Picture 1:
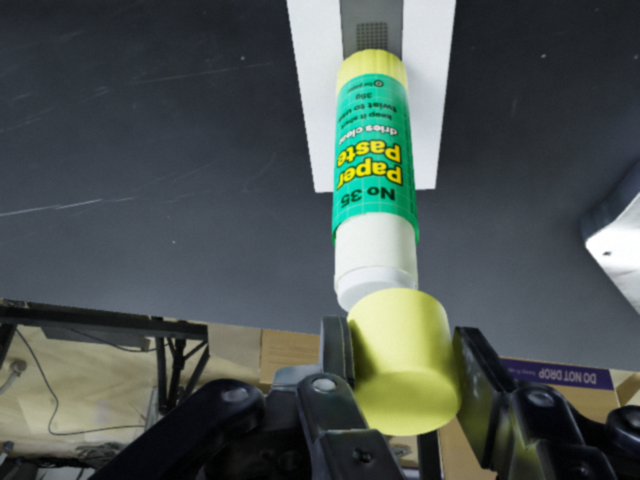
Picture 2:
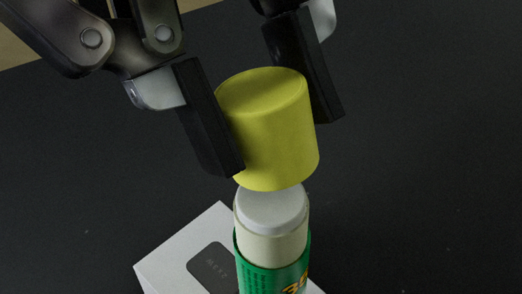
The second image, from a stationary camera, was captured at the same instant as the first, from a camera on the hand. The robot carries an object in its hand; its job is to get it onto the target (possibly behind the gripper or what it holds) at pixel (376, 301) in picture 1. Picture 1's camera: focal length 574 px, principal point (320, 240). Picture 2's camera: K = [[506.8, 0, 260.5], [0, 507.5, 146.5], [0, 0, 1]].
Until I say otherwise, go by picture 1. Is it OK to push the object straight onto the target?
Not yet. Swing the object's back end 2° to the left and 16° away from the viewer, pivoting on its leading end. Move the object 6 mm to the left and 4 mm away from the viewer. Then guide it straight on.
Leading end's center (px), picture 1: (396, 324)
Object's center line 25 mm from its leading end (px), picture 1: (403, 392)
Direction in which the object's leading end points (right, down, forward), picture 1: [0.03, -0.62, 0.78]
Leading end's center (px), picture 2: (274, 162)
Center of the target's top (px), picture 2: (270, 196)
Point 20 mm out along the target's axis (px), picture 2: (270, 158)
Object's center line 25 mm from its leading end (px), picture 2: (260, 99)
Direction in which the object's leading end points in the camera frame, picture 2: [0.19, 0.80, 0.57]
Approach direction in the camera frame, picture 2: [0.03, 0.67, 0.74]
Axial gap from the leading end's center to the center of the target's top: 10 mm
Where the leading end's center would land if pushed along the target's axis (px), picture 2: (274, 180)
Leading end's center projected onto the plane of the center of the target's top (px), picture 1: (395, 295)
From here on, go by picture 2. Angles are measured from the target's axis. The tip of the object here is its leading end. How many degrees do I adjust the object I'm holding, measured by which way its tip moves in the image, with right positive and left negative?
-10°
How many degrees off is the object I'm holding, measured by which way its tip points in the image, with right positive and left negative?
10°
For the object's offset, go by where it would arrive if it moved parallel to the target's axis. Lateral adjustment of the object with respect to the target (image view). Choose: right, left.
Left
